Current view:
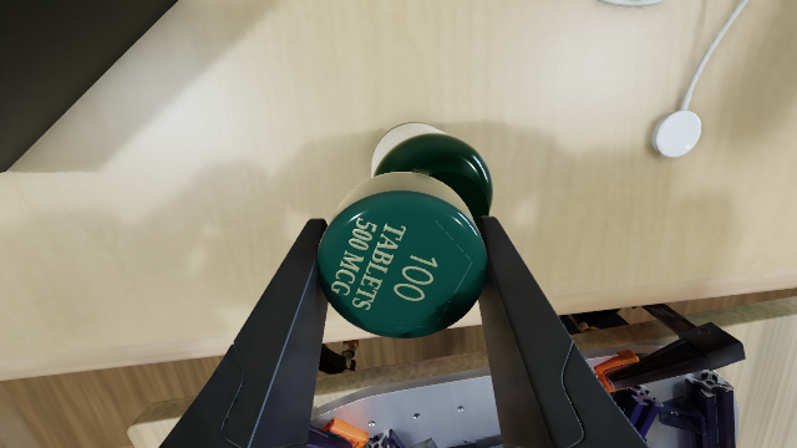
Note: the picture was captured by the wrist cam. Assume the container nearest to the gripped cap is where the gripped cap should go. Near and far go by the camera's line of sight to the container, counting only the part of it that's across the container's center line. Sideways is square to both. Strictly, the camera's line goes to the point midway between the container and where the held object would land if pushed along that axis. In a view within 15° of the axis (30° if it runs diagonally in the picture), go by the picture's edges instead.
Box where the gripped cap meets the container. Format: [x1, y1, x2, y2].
[220, 70, 550, 400]
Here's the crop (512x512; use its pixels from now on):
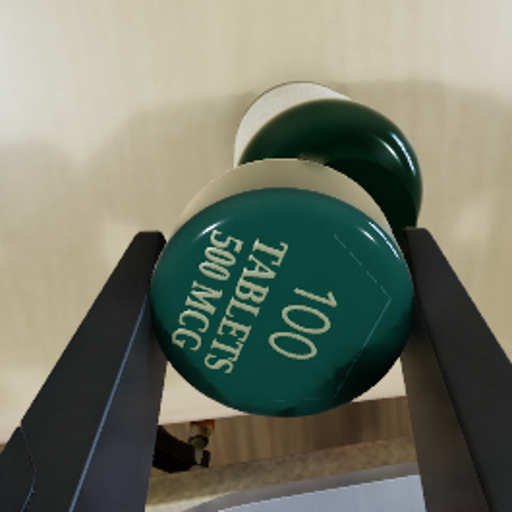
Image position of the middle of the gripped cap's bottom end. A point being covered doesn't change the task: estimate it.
(282, 265)
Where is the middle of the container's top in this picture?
(346, 228)
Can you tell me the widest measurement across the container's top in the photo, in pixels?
143 px
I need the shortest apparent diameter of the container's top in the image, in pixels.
132 px
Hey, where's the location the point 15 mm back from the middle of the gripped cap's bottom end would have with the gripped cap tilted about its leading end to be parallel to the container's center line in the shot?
(289, 302)
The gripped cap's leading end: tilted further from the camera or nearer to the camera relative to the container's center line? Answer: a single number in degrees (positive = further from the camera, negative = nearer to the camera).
-3
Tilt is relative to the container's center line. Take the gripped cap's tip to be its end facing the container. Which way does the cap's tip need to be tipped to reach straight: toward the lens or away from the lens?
Away from the lens, by 3°.
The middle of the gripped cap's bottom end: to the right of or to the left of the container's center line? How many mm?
left, 14.3 mm
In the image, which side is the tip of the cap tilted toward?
Right
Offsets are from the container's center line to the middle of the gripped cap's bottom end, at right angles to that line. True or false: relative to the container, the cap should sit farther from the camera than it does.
True
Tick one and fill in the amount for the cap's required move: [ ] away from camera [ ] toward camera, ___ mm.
Away from camera, 6.5 mm
